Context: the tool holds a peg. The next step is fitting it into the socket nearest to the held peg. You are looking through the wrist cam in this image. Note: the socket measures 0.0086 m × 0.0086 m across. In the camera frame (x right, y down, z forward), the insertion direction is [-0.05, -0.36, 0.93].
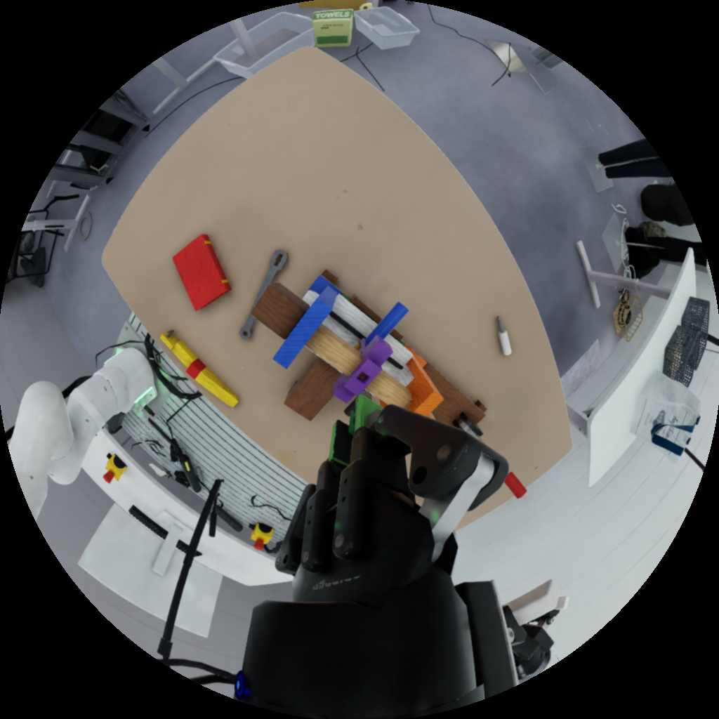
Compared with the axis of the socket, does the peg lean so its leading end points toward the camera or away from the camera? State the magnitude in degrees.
Can't tell exactly from this view: somewhere between 45° toward and 11° away. I'd look again from closer, or from another side.

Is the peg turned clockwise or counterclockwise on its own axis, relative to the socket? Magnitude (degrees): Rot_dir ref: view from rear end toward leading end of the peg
Unclear from this view: probably between 23° clockwise and 8° counterclockwise. A closer look or another angle would help.

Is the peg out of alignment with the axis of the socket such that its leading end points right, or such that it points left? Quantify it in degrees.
Can't tell exactly from this view: probably between 40° left and 11° right. I'd look again from closer, or from another side.

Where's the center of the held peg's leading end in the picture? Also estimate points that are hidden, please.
[365, 393]

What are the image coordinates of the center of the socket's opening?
[362, 378]

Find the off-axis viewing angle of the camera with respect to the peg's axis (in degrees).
30°

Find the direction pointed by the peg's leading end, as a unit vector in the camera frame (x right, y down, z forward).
[0.03, -0.38, 0.92]

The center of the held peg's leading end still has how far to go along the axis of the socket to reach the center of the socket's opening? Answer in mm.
30.0 mm

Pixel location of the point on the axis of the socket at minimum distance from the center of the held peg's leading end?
[365, 393]
